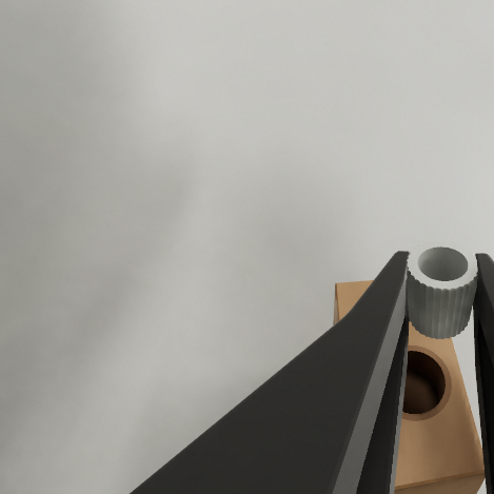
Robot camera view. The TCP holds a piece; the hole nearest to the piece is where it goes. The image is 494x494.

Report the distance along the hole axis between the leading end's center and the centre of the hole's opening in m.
0.024 m
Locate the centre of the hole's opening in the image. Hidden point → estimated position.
[413, 380]
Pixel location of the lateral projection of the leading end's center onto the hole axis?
[427, 327]
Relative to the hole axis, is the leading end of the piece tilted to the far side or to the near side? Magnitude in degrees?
7.4 degrees to the near side
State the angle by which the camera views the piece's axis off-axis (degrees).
43.2
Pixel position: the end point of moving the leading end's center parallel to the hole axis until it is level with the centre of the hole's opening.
[424, 370]
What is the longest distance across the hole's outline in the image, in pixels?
65
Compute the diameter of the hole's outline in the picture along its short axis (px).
61
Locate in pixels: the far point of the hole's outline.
[421, 352]
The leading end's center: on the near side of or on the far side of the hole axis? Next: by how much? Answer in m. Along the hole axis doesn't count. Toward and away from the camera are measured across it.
0.004 m to the far side
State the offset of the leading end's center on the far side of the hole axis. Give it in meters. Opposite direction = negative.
0.004
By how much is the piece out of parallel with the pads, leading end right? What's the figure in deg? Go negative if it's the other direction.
-2.8
